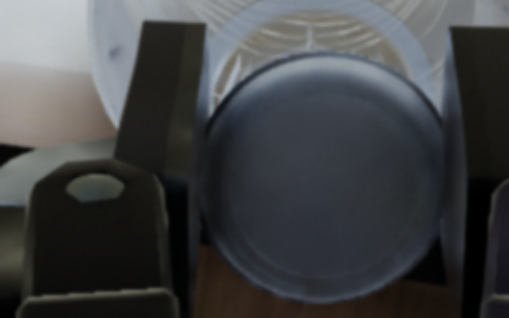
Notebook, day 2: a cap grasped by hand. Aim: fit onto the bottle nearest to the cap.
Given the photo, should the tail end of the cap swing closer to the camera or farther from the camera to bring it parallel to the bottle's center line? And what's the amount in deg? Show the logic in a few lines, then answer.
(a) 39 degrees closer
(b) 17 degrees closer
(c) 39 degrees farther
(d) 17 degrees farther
Leading end at (325, 173)
10 mm back along its center line: (327, 181)
If it were straight, that would be at (327, 207)
The difference has a component of 25.2 px closer to the camera
At about 8.6 px/mm, that's 25.2 / 8.6 = 2.9 mm
Its tail end leans asin(2.9 / 10) = 17° that way, so its leading end points farther from the camera
Answer: d

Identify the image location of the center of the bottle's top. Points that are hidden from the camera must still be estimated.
(310, 137)

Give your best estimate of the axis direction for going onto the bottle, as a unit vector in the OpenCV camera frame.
[-0.07, -0.29, 0.96]

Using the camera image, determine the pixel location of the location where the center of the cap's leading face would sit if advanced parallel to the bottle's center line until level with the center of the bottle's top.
(323, 138)

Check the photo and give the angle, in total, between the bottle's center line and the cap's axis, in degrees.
17 degrees
